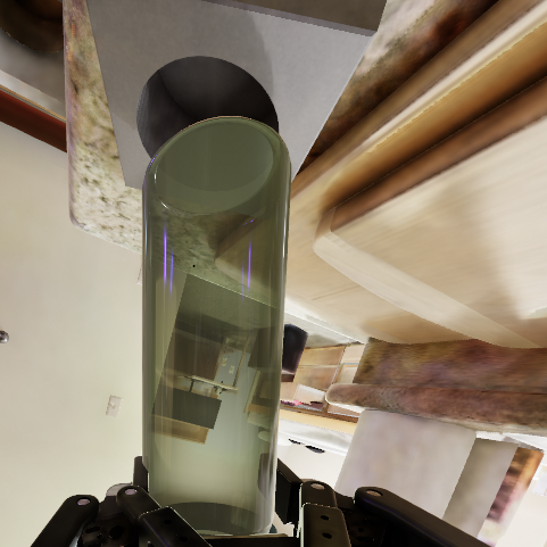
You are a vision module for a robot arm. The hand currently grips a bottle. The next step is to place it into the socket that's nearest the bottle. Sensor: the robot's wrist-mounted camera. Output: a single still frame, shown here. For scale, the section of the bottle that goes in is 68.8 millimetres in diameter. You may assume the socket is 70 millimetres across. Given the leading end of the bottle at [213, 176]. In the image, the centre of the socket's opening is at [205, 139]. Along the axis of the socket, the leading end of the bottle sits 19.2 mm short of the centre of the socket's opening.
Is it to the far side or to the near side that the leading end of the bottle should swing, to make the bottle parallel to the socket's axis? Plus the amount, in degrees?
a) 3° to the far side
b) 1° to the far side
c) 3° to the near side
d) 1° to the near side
c
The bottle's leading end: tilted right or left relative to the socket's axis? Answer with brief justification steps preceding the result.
Leading end at [213, 176]
50 mm back along its center line: [210, 285]
If it were straight, that would be at [185, 283]
The difference has a component of 24.4 px right
At about 1.98 px/mm, that's 24.4 / 1.98 = 12.3 mm
Its back end leans asin(12.3 / 50) = 14° that way, so its leading end points left
Final answer: Left
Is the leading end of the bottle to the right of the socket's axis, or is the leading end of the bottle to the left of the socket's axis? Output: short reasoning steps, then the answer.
Leading end at [213, 176], socket at [205, 139]
Gap along the axis ≈ 19.2 mm
Pushed straight in, it lands at [224, 131]
Its miss has a component of 17.2 px right
Scale that way ≈ 2.07 px/mm
Offset = 17.2 / 2.07 = 8.3 mm
Final answer: Right
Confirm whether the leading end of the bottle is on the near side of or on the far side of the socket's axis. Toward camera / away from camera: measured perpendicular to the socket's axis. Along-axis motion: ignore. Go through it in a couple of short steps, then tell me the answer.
Leading end at [213, 176], socket at [205, 139]
Gap along the axis ≈ 19.2 mm
Pushed straight in, it lands at [224, 131]
Its miss has a component of 13.4 px to the near side
Scale that way ≈ 1.86 px/mm
Offset = 13.4 / 1.86 = 7.2 mm
Final answer: Near side
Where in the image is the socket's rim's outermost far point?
[194, 188]
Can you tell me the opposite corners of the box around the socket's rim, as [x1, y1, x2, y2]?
[136, 55, 278, 191]
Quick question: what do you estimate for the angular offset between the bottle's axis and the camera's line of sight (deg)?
55°
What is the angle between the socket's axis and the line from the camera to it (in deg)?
53°
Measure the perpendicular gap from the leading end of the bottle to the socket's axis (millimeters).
11.0 mm
